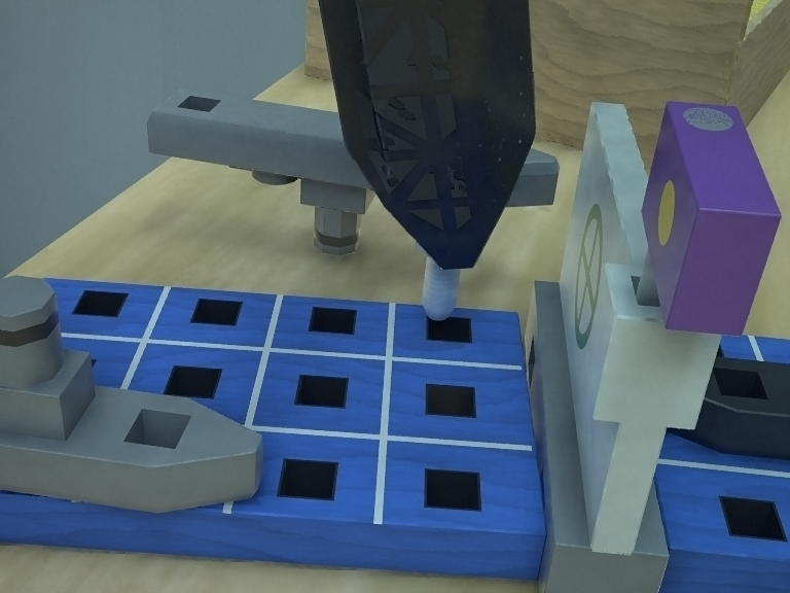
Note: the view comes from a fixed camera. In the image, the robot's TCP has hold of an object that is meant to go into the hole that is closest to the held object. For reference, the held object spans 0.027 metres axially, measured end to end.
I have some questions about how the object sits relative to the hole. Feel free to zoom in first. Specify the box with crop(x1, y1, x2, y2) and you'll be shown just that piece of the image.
crop(370, 240, 500, 370)
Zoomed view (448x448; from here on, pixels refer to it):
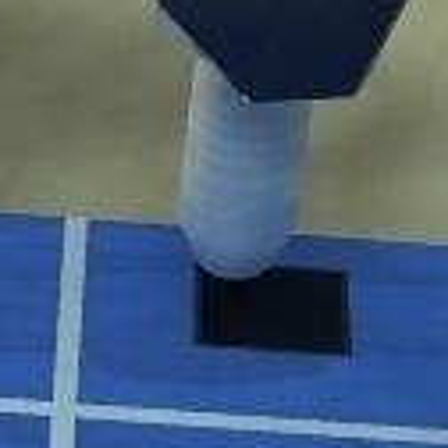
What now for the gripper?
Swing the object's top 4° further from the camera, pivoting on its lower end. Shift the object 2.5 mm to the right. Then slide it straight in.
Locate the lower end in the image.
(231, 259)
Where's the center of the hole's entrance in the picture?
(271, 307)
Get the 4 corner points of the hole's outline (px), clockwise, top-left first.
(200, 263), (341, 273), (345, 353), (200, 342)
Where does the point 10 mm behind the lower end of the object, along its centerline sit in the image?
(250, 108)
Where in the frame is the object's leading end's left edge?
(184, 253)
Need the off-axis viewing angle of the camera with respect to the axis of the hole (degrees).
57°
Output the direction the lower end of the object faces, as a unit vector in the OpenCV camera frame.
[-0.08, 0.81, 0.59]
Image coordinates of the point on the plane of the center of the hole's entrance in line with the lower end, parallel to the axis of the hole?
(226, 305)
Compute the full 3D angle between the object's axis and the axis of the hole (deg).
4°
